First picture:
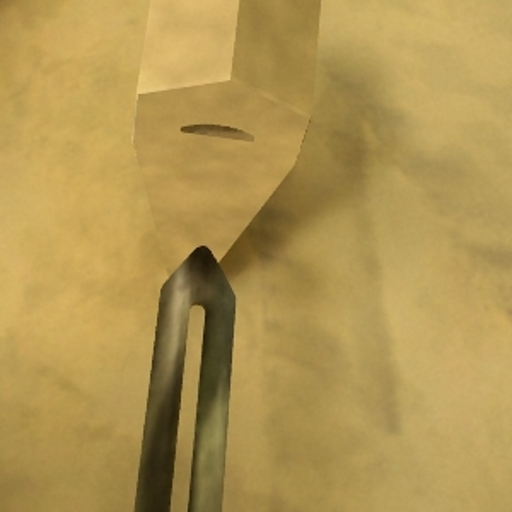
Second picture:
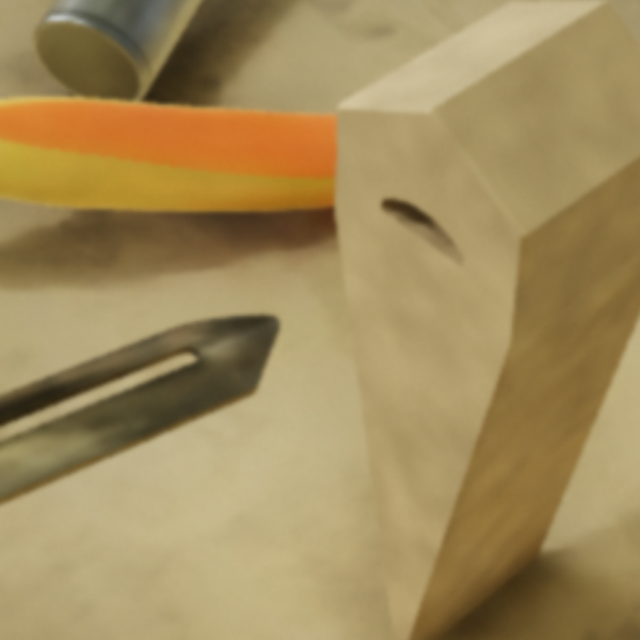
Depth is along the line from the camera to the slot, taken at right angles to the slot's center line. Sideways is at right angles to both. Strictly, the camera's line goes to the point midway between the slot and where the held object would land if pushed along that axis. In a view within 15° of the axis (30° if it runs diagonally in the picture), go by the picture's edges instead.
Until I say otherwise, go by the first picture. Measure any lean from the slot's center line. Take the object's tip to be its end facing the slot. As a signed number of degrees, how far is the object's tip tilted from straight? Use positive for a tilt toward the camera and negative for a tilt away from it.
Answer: -13°
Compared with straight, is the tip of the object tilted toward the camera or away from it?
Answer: The tip is tilted 13° away from the camera.
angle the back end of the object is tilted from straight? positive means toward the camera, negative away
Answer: +13°
